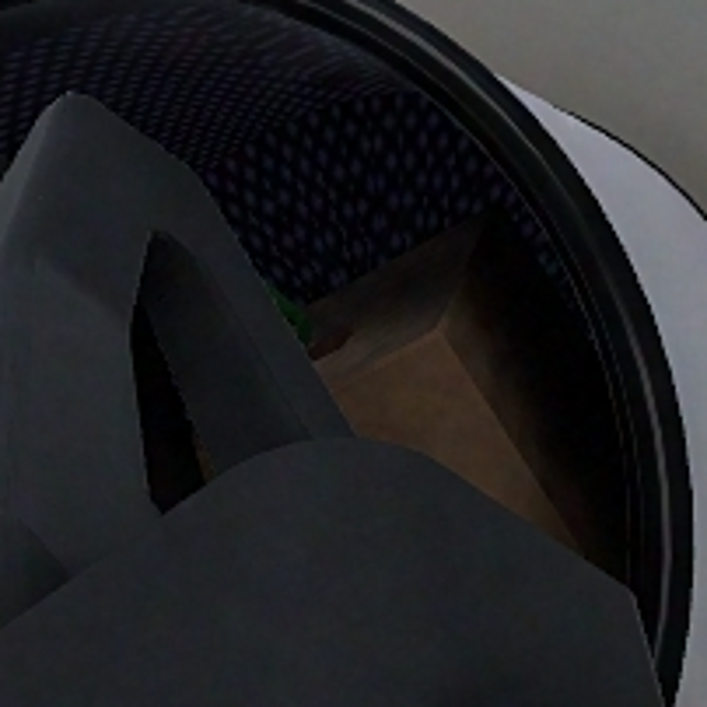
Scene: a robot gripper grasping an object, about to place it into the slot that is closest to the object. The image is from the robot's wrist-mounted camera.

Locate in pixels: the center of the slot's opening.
(296, 363)
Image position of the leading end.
(298, 354)
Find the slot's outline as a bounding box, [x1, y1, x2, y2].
[233, 321, 360, 405]
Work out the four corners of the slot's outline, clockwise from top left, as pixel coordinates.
(249, 380), (360, 321), (346, 345), (233, 405)
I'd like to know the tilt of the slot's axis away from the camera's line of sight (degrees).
78 degrees
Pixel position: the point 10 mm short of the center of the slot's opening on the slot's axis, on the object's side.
(233, 264)
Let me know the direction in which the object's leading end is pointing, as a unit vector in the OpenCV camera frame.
[0.70, 0.63, 0.34]
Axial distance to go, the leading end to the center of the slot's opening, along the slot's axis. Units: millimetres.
1 mm
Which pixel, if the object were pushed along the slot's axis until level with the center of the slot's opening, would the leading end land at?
(307, 368)
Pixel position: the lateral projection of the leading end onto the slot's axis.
(288, 349)
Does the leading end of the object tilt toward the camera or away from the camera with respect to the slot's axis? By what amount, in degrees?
Away, 18 degrees
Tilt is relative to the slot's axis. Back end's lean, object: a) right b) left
b
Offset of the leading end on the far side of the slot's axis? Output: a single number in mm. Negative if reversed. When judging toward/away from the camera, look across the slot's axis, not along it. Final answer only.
-4
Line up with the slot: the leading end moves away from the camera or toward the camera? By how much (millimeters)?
Away, 4 mm
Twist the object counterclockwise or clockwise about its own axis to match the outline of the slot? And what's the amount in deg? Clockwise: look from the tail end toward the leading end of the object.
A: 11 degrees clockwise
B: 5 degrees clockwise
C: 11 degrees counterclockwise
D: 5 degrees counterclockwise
C
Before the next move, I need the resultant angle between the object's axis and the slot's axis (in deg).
24 degrees
